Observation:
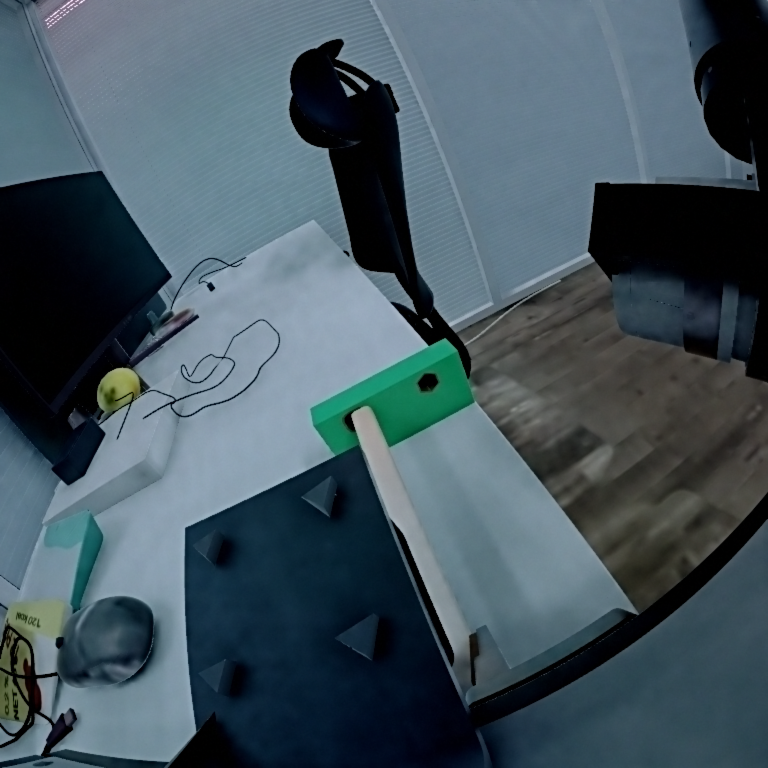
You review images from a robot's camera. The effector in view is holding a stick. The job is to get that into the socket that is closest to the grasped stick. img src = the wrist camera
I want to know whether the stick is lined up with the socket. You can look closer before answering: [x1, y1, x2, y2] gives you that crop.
[320, 380, 420, 480]
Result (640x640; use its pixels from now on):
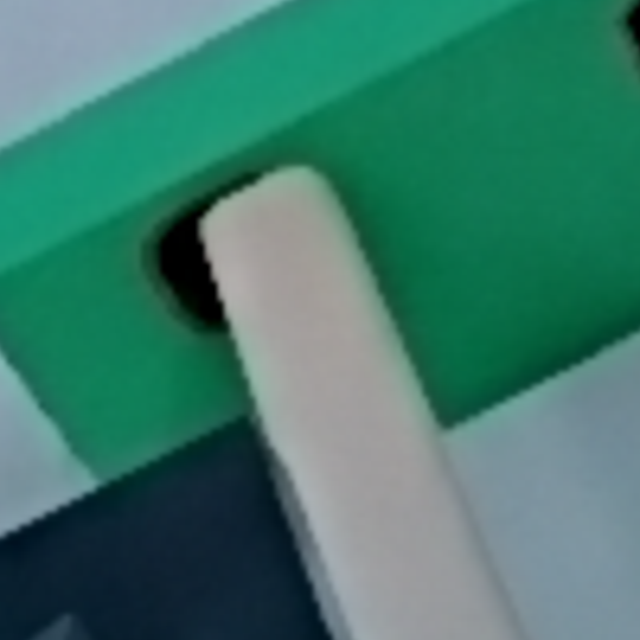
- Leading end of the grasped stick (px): [274, 228]
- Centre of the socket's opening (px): [241, 254]
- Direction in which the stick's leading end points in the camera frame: [-0.26, -0.50, 0.83]
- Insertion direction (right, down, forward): [-0.26, -0.49, 0.83]
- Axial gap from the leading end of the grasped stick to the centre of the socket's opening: 1.8 mm
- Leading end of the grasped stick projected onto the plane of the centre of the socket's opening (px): [270, 218]
